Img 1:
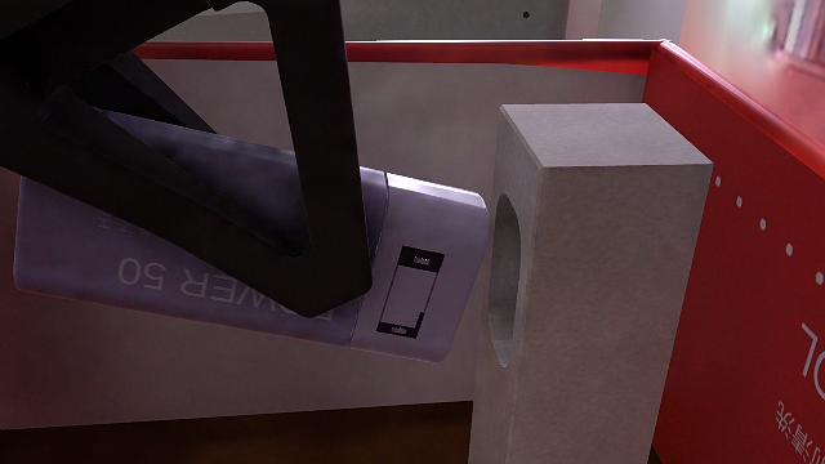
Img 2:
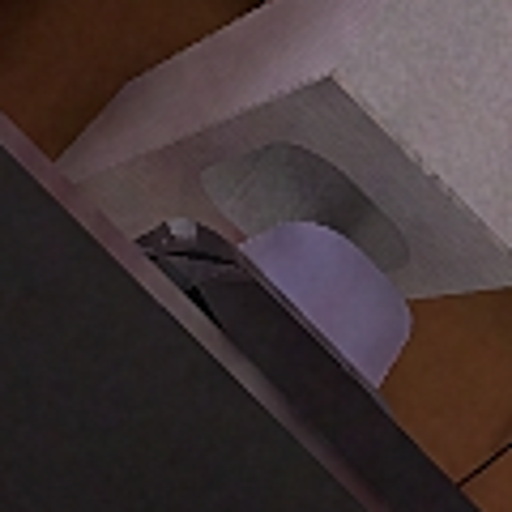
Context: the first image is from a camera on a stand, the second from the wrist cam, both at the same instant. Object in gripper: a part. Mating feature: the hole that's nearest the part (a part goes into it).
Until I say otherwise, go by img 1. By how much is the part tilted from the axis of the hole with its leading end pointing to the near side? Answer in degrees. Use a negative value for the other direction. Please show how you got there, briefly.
If it were straight, the part would be seen about 79° from end-on
It's seen about 74° from end-on
Its tail end leans 79 - 74 = 5° to the near side, so its leading end points to the far side
Final answer: -5
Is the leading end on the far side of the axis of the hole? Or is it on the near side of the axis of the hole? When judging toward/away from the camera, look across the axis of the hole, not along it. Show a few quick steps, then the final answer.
Img 1: leading end at [459, 279], hole at [503, 281]
Img 2: leading end at [292, 303], hole at [300, 217]
Let g be the gap along the axis, d the offset away from img 1's camera, and s the offset downward in img 1
s ≈ -0.8 mm
In img 1 it looks 8.9 mm out along the axis: 0.97 g + 0.23 d = 8.9
In img 2 it looks 5.7 mm across the axis (right is positive): -0.96 d + 0.28 s = 5.7
Solving: g = 10.6 mm, d = -6.2 mm
Final answer: near side
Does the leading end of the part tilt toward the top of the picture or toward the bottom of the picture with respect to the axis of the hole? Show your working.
Leading end at [459, 279]
50 mm back along its center line: [214, 231]
If it were straight, that would be at [210, 288]
The difference has a component of 56.5 px toward the top of the picture
At about 5.12 px/mm, that's 56.5 / 5.12 = 11.0 mm
Its tail end leans asin(11.0 / 50) = 13° that way, so its leading end points toward the bottom of the picture
Final answer: down
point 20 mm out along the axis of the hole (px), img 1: [410, 284]
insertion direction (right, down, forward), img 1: [0.99, -0.03, 0.13]
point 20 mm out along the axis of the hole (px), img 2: [205, 336]
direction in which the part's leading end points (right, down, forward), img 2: [0.46, -0.66, 0.60]
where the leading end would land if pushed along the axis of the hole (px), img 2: [341, 239]
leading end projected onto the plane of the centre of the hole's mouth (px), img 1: [510, 277]
